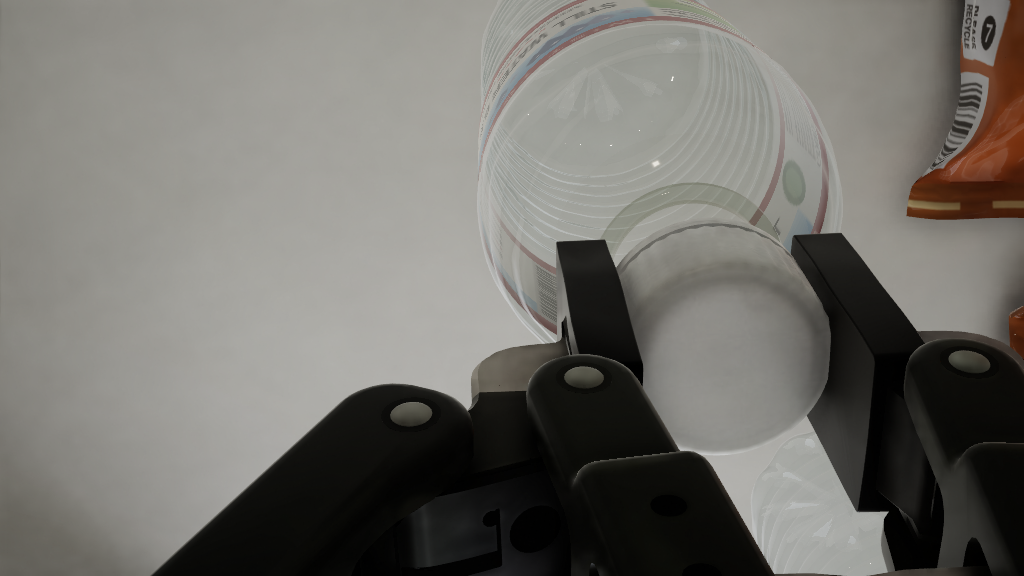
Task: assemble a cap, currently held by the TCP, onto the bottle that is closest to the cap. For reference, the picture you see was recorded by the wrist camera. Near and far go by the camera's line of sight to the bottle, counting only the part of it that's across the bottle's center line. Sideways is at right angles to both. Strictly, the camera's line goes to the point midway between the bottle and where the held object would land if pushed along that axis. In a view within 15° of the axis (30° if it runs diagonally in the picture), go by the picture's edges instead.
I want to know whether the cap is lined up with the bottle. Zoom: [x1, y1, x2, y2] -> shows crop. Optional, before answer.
[440, 30, 890, 480]
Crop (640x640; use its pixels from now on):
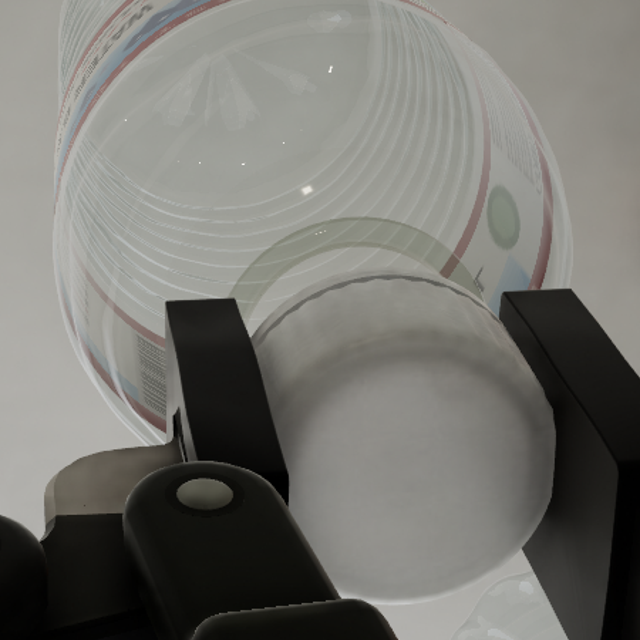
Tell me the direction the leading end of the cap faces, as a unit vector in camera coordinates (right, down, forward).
[-0.03, -0.38, 0.92]
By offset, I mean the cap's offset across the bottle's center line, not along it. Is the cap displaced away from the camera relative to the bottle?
No
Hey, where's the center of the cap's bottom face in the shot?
(375, 405)
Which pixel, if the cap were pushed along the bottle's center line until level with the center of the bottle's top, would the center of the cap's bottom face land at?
(346, 339)
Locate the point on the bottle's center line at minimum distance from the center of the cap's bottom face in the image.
(383, 421)
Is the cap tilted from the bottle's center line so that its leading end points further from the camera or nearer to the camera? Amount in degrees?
1.1° nearer
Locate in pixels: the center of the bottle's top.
(354, 354)
